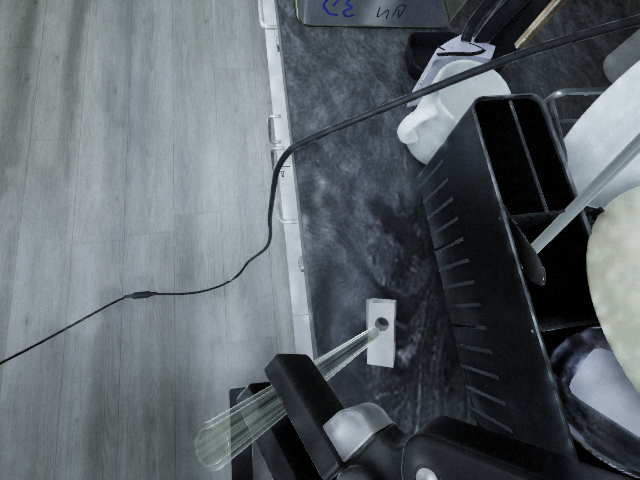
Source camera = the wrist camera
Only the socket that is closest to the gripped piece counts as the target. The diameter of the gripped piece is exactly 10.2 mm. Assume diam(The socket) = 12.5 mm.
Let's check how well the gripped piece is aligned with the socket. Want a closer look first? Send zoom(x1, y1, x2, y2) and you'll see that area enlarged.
zoom(330, 290, 430, 390)
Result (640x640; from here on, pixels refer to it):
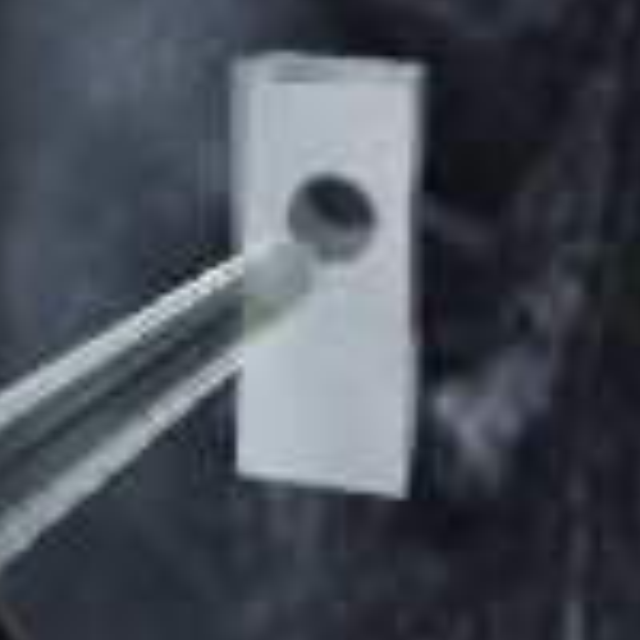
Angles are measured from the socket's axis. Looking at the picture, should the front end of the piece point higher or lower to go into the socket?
higher
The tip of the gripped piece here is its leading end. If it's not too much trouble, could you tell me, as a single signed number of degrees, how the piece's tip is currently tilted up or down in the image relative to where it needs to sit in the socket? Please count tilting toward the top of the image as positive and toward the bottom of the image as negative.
-4.0°
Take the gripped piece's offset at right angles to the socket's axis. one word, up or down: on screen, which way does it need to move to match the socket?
up
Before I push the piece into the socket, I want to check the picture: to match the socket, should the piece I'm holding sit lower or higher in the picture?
higher
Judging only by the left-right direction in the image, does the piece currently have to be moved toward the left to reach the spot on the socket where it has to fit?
No
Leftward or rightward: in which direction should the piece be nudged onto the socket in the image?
Rightward
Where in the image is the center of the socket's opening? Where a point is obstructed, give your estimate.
(331, 219)
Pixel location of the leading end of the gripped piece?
(289, 272)
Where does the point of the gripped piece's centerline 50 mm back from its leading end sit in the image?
(208, 328)
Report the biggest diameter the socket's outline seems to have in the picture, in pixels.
94 px
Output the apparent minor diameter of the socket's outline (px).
87 px
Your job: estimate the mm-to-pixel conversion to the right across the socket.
7.2
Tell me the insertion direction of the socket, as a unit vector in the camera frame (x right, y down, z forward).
[0.29, 0.09, 0.95]
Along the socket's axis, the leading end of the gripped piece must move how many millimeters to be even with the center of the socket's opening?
Hard to tell when looking along the axis: roughly 0 to 19 mm. A look from the side would help.
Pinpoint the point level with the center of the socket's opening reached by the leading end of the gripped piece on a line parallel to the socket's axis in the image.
(297, 257)
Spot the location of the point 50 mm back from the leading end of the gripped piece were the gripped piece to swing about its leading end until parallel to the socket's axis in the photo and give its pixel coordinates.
(238, 363)
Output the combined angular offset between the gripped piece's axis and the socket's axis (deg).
5.6 deg
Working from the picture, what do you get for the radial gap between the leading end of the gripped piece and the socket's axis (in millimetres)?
7.4 mm
